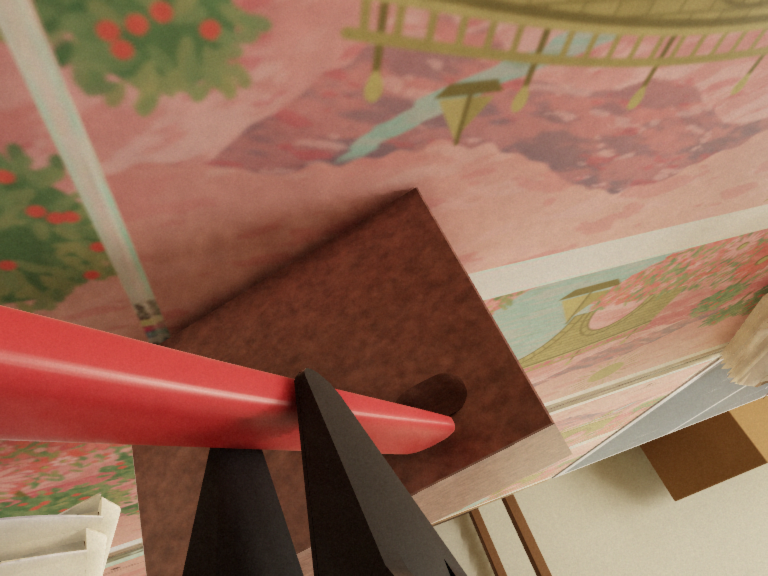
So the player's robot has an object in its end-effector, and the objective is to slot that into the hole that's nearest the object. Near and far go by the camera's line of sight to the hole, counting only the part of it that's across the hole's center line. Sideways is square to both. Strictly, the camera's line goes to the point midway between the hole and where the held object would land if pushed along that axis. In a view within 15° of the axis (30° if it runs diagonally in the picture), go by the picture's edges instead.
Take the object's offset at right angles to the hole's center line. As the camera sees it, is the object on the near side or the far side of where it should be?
the near side
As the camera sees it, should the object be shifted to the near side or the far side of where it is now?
the far side
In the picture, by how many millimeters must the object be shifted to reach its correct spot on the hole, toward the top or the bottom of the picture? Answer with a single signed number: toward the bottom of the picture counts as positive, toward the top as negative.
-6.5 mm
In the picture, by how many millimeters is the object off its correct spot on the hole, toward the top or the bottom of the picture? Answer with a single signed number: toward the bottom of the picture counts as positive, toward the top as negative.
+6.5 mm
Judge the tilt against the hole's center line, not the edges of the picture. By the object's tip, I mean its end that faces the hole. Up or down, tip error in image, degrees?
Up 6°
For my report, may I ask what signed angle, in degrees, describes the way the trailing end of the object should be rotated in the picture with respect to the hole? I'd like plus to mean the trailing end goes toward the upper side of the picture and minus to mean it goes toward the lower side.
+6°
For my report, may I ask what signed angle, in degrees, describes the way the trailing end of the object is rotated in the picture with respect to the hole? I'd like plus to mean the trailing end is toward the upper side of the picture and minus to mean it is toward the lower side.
-6°
